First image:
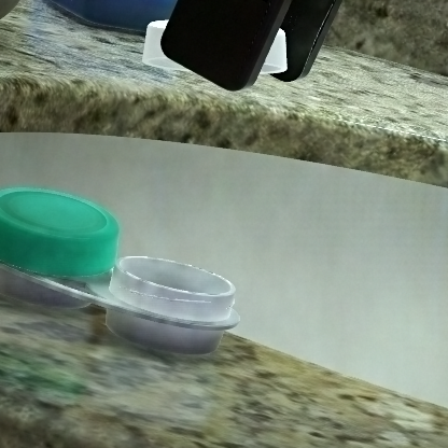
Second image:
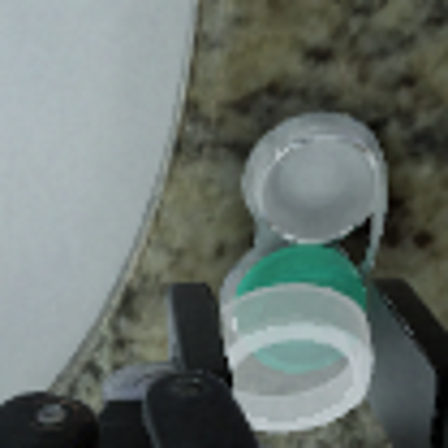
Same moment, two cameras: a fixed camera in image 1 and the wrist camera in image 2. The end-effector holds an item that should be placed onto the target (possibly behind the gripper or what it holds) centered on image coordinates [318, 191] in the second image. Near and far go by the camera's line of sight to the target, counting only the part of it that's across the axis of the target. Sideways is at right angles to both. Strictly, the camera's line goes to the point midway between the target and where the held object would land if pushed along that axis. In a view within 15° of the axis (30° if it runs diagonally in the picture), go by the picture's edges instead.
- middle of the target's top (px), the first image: [175, 275]
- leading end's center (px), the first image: [214, 66]
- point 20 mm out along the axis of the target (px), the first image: [196, 187]
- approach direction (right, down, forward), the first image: [-0.24, 0.95, 0.22]
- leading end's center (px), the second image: [282, 344]
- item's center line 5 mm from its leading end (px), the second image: [286, 365]
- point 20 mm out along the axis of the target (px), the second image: [339, 238]
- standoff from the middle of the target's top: 44 mm
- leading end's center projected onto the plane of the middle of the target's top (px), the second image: [247, 223]
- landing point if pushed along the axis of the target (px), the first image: [170, 256]

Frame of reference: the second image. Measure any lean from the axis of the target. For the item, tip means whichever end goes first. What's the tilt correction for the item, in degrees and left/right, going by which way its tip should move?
4° left

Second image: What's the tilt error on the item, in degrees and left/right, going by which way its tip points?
4° right

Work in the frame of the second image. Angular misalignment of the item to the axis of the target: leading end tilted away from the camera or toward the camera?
toward

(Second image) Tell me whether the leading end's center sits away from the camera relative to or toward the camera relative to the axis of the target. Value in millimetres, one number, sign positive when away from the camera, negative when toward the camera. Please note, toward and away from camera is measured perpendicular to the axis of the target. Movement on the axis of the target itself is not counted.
2

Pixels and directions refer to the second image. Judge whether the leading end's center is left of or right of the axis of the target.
left

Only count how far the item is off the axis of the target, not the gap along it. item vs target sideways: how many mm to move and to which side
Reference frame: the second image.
17 mm, right

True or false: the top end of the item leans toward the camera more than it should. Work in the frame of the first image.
False
